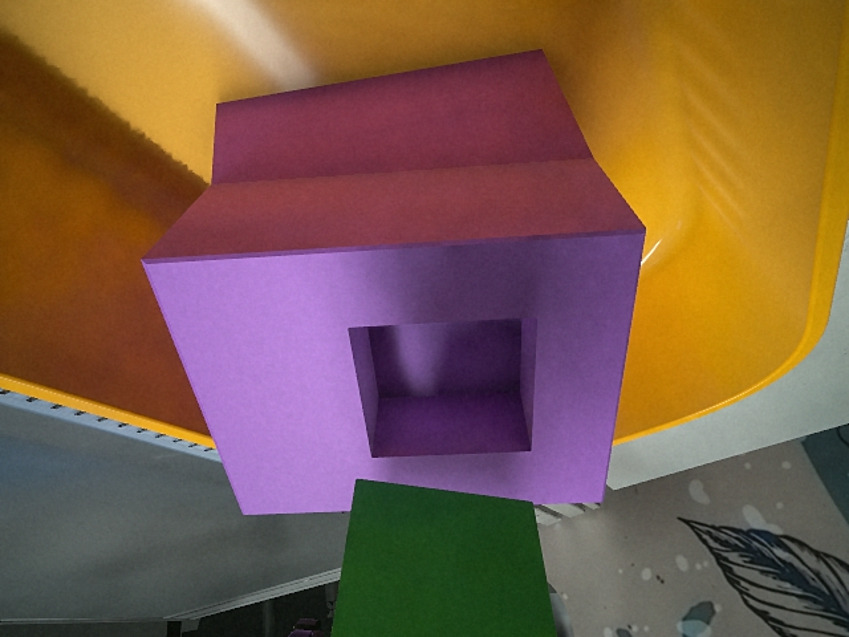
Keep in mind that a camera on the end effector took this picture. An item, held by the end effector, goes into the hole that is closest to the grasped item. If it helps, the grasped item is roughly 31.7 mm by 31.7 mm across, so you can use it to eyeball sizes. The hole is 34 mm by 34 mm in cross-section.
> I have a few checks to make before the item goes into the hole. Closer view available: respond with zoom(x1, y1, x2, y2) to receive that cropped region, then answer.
zoom(250, 167, 720, 637)
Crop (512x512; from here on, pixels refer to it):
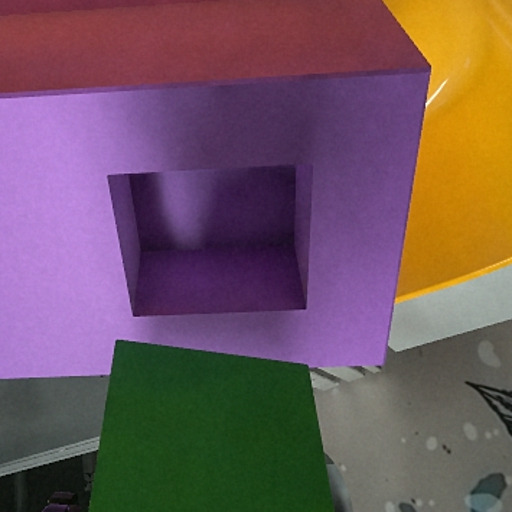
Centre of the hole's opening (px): (214,247)
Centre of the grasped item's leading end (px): (196,411)
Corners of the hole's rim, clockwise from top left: (106,174), (313,163), (306,309), (132,316)
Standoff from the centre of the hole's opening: 18.2 mm
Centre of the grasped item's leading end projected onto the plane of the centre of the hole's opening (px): (197,330)
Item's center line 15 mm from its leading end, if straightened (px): (195,498)

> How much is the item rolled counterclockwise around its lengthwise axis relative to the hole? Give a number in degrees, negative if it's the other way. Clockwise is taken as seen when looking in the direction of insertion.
-14

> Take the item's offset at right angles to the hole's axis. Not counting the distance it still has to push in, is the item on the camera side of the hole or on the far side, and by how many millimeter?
On the far side, 21.8 mm.

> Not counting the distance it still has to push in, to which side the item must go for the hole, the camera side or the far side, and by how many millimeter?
To the camera side, 21.8 mm.

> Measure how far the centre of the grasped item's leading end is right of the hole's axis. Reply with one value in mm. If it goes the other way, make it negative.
-3.4

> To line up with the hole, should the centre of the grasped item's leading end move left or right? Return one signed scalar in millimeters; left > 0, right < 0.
-3.4

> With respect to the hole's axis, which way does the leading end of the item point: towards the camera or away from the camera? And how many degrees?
Away, 1°

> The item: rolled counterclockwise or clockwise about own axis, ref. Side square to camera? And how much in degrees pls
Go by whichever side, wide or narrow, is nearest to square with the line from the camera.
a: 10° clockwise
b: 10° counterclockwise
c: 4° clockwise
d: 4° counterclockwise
a
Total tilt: 1°
